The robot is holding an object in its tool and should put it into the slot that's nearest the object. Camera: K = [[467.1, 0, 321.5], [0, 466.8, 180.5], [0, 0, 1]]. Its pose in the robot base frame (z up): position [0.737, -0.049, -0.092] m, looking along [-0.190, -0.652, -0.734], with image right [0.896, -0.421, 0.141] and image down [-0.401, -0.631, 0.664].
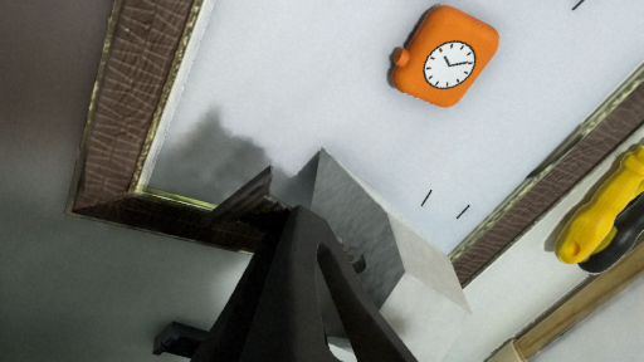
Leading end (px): [347, 259]
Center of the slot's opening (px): [346, 272]
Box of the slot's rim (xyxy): [328, 253, 367, 291]
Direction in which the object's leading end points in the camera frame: [0.67, 0.46, 0.58]
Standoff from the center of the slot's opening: 3 mm
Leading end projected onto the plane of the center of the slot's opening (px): [352, 262]
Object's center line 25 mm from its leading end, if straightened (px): [301, 232]
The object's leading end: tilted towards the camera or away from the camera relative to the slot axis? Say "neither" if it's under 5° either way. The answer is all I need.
neither
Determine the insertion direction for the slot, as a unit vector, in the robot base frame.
[0.30, -0.95, 0.00]
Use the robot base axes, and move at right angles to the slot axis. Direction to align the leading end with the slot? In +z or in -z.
+z
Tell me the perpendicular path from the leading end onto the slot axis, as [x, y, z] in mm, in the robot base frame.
[-3.2, -1.0, 2.6]
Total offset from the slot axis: 4 mm
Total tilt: 1.7°
